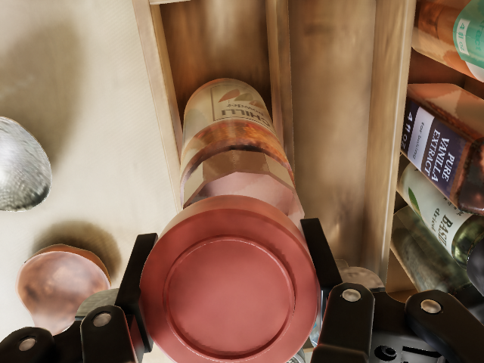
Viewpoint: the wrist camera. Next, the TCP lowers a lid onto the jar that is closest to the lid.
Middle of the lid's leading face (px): x=231, y=274
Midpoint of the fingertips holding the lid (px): x=230, y=241
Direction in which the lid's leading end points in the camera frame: [0.01, -0.14, 0.99]
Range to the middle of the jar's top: 16.7 cm
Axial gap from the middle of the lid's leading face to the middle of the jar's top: 26.6 mm
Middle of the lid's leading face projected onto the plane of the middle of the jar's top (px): x=226, y=229
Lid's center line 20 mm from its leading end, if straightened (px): x=236, y=319
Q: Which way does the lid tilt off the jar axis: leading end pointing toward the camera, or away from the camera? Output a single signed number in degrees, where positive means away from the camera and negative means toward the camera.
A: 22
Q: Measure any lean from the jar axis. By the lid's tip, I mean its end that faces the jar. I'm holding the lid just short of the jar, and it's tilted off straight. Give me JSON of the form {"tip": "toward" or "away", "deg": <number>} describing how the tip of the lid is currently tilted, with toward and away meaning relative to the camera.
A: {"tip": "away", "deg": 22}
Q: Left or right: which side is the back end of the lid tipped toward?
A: Left
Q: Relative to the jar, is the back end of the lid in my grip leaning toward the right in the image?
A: No
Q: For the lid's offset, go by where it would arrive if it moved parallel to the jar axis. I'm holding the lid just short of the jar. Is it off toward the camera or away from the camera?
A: It's off away from the camera.
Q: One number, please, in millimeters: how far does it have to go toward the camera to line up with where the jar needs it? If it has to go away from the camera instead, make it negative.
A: +1.8 mm
